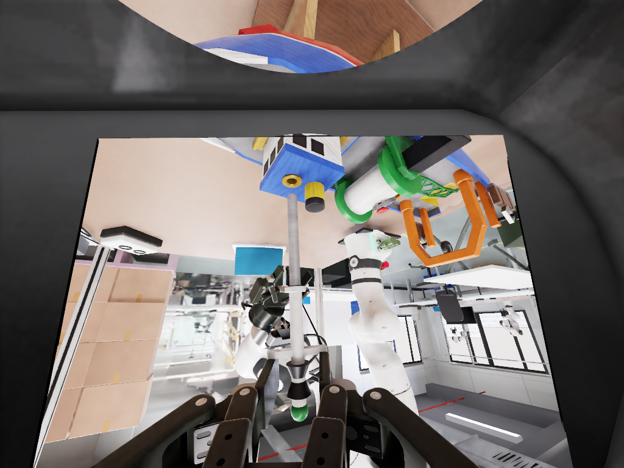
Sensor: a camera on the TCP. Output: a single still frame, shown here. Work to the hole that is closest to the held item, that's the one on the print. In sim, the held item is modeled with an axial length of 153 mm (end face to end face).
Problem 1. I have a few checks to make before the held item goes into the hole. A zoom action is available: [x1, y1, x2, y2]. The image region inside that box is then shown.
[250, 140, 350, 240]
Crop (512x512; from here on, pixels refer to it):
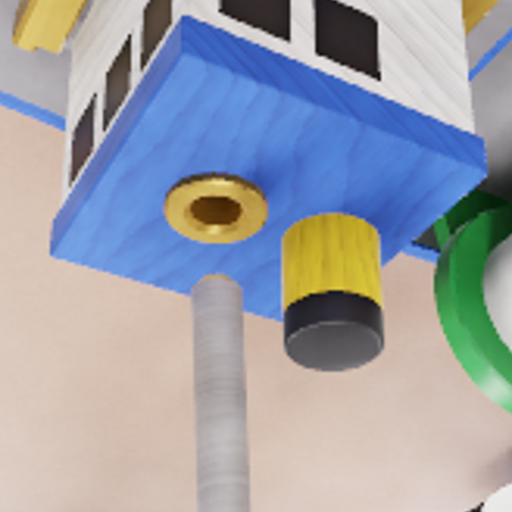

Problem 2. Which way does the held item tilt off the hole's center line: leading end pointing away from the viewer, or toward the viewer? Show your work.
Leading end at (216, 279)
30 mm back along its center line: (222, 462)
If it were straight, that would be at (214, 453)
The difference has a component of 10.0 px away from the viewer
At about 2.72 px/mm, that's 10.0 / 2.72 = 3.7 mm
Its back end leans asin(3.7 / 30) = 7° that way, so its leading end points toward the viewer
So: toward

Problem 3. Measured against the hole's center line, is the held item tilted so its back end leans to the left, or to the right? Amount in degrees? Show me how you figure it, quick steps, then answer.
Leading end at (216, 279)
30 mm back along its center line: (222, 462)
If it were straight, that would be at (214, 453)
The difference has a component of 8.2 px to the right
At about 6.75 px/mm, that's 8.2 / 6.75 = 1.2 mm
Its back end leans asin(1.2 / 30) = 2° that way, so its leading end points to the left
So: right, 2 degrees

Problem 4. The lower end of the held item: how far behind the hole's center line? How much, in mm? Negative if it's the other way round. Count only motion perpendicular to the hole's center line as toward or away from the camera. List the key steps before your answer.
Leading end at (216, 279), hole at (216, 215)
Gap along the axis ≈ 13.3 mm
Pushed straight in, it lands at (216, 209)
Its miss has a component of 5.7 px toward the viewer
Scale that way ≈ 3.73 px/mm
Offset = 5.7 / 3.73 = 1.5 mm
So: -1.5

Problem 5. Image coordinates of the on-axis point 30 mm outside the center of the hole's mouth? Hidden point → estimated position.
(214, 378)

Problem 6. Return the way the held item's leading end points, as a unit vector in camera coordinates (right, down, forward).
[-0.06, -0.96, 0.26]
